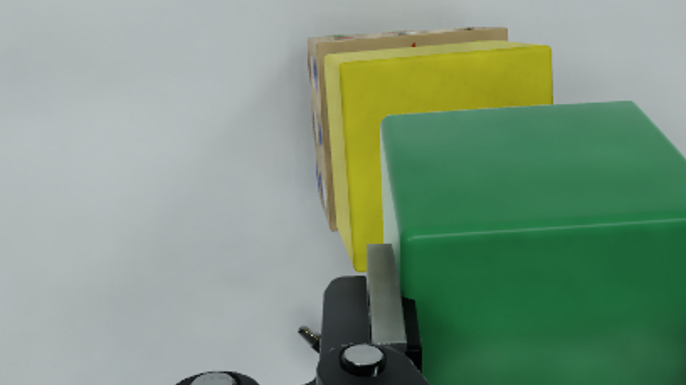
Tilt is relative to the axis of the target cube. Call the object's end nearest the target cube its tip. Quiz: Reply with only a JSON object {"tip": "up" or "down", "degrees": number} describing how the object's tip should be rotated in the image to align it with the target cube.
{"tip": "down", "degrees": 15}
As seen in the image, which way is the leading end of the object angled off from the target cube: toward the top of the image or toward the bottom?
top
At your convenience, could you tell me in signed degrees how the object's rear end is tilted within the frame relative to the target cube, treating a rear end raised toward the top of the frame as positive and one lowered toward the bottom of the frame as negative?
-15°
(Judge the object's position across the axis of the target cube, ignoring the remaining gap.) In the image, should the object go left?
Yes
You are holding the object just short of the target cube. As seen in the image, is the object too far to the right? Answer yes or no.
Yes
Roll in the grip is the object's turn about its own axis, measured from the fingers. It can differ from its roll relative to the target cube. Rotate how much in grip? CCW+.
-2°
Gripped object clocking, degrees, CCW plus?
+2°
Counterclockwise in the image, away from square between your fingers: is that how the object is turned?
Yes
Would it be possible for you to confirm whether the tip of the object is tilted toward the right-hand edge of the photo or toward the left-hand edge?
It is tilted toward the right-hand edge.
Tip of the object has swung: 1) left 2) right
2
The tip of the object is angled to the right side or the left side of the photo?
It is angled to the right side.
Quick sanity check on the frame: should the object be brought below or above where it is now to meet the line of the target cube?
Above
